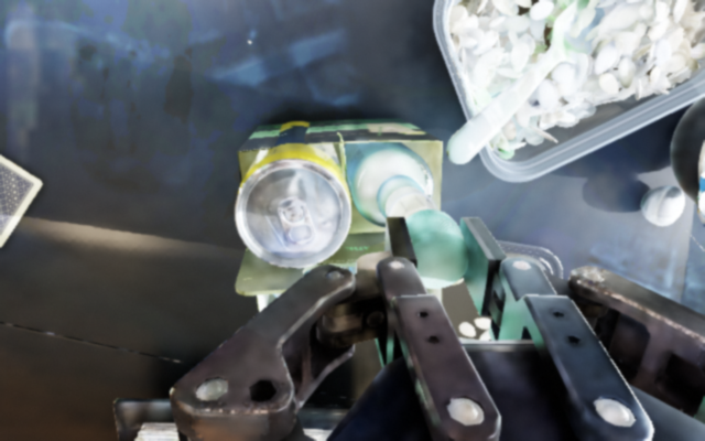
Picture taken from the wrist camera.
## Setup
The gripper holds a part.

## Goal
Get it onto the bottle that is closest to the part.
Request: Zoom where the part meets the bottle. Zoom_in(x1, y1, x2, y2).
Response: zoom_in(370, 160, 490, 280)
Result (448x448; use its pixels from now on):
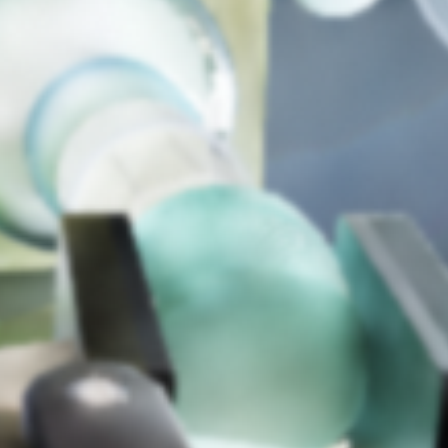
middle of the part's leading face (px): (215, 286)
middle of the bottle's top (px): (191, 255)
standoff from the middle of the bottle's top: 11 mm
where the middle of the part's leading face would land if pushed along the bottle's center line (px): (191, 252)
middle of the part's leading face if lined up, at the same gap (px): (215, 288)
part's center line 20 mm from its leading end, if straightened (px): (268, 359)
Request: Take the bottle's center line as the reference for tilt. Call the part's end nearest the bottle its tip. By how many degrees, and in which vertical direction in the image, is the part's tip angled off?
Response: 5° up
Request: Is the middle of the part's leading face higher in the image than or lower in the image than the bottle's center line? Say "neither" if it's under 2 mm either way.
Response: neither
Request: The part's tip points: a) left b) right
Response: b
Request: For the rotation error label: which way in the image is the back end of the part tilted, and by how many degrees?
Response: Left, 6°
